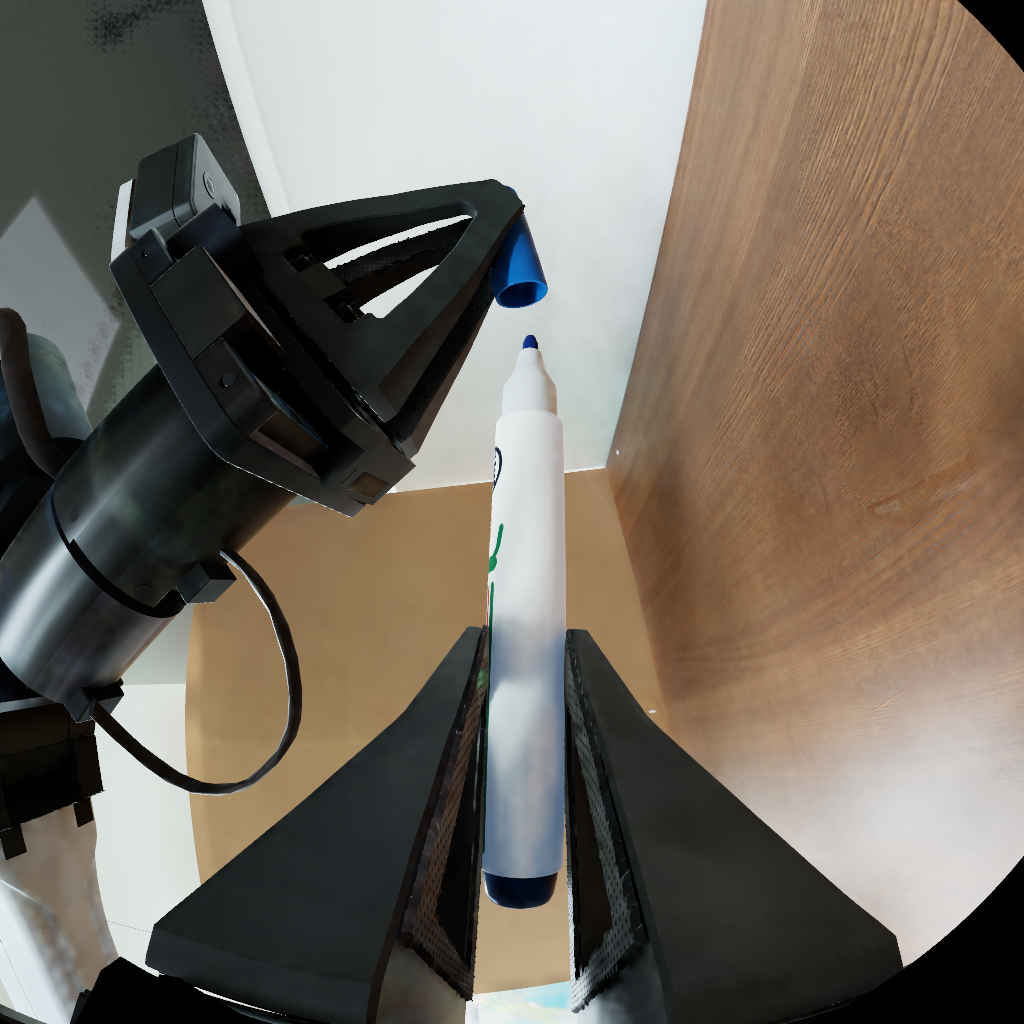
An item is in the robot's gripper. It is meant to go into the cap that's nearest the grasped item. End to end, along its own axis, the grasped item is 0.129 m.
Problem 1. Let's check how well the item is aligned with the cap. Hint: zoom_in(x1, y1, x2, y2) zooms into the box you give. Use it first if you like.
zoom_in(340, 170, 610, 440)
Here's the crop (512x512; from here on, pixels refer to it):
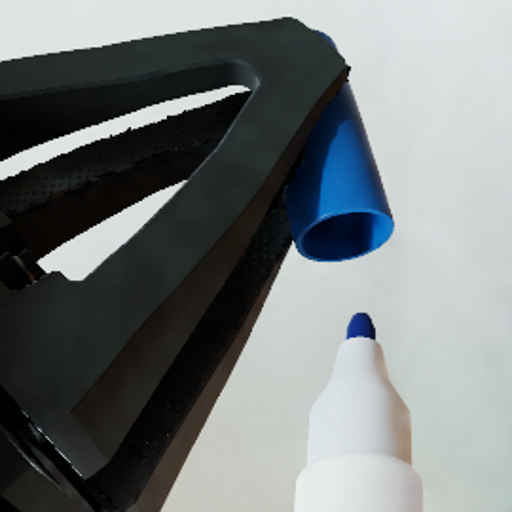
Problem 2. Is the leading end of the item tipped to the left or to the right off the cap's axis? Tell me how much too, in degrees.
Right, 11 degrees
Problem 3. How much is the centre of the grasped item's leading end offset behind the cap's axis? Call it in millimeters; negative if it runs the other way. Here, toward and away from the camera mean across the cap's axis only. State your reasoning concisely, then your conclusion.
Leading end at x=361, y=314, cap at x=345, y=236
Gap along the axis ≈ 17.6 mm
Pushed straight in, it lands at x=333, y=209
Its miss has a component of 28.8 px toward the viewer
Scale that way ≈ 3.42 px/mm
Offset = 28.8 / 3.42 = 8.4 mm
=> -8.4
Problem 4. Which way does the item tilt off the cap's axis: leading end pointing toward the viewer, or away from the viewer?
Away
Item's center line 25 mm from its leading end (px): x=359, y=467
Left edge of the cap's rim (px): x=301, y=247
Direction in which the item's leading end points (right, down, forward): [0.03, -0.93, 0.37]
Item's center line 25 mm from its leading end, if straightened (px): x=403, y=484
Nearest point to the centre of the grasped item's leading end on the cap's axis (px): x=371, y=337
